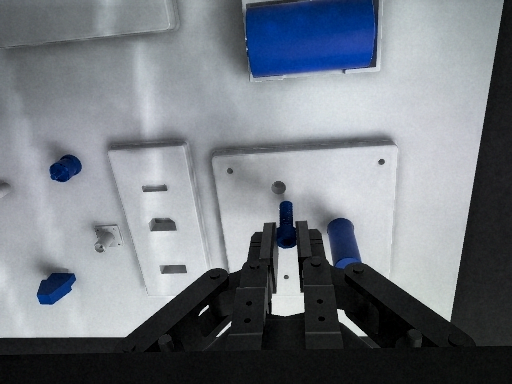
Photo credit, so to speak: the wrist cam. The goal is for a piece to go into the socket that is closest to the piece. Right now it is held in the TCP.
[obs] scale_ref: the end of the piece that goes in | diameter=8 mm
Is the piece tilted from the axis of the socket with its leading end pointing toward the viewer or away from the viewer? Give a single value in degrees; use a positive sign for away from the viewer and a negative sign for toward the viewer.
-21

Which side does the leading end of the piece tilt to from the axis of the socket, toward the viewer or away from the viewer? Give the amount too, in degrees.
Toward, 21°

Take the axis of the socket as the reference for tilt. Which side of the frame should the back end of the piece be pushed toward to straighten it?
Left

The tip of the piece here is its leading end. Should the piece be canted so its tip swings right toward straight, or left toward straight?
Right

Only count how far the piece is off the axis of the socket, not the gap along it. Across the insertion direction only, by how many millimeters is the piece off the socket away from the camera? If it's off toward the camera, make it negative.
+8.4 mm

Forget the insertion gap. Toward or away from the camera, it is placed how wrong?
Too far away from the camera
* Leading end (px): (285, 204)
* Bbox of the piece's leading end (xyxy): [279, 200, 292, 208]
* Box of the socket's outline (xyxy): [271, 181, 285, 194]
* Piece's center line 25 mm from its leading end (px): (286, 237)
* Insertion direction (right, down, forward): [0.09, -0.44, 0.89]
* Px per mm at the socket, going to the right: 1.6
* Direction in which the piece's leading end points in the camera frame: [0.04, -0.74, 0.67]
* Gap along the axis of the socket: 5.8 mm
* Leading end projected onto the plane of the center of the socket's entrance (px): (286, 200)
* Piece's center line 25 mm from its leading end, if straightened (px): (285, 225)
